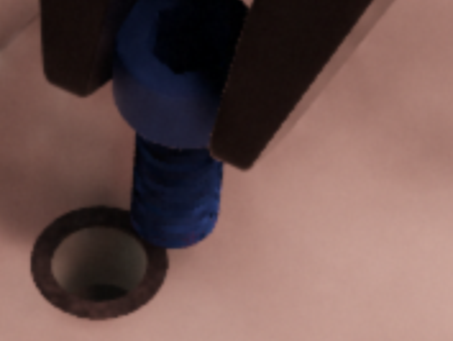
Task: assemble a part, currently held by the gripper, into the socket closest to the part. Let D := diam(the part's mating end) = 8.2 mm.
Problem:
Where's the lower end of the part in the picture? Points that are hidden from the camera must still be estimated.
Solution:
[174, 212]

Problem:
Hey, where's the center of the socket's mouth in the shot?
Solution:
[99, 261]

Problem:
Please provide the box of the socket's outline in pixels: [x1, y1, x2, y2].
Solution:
[51, 222, 147, 301]

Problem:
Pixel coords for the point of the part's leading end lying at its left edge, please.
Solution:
[129, 212]

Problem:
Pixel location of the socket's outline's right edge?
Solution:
[147, 261]

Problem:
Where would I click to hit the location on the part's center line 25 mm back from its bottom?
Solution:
[187, 54]

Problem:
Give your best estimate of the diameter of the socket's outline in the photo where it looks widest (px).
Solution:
96 px

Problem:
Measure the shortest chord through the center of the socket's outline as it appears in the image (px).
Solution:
78 px

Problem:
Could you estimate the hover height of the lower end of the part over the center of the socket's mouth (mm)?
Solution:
4.0 mm

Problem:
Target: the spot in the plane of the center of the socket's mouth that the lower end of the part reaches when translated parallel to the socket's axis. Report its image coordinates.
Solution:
[174, 238]

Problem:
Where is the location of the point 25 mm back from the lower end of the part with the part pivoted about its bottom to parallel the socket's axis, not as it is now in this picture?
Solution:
[173, 42]

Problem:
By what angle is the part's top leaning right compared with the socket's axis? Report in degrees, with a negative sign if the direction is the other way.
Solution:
3

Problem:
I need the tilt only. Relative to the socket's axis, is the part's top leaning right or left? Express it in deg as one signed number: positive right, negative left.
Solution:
3

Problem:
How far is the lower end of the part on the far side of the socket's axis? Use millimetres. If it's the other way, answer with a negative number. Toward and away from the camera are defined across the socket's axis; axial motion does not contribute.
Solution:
2.6

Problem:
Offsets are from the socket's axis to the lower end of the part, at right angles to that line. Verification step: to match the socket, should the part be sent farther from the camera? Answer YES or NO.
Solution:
NO

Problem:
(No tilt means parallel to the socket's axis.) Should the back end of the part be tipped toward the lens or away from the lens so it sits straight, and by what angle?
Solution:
Away from the lens, 3°
